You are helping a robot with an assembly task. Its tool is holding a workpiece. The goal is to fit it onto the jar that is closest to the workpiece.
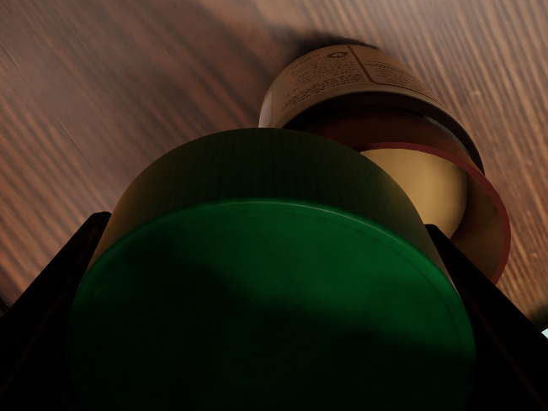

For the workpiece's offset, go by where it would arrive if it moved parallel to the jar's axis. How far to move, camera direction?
13 mm away from the camera.

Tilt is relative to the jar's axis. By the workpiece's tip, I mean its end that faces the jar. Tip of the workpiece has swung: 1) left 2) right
1

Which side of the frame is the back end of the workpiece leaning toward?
Right
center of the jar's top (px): (383, 248)
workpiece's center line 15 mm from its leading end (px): (263, 332)
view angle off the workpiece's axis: 42 degrees
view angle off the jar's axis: 40 degrees
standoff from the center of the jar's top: 20 mm
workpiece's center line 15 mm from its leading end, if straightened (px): (260, 332)
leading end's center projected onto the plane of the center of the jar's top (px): (264, 217)
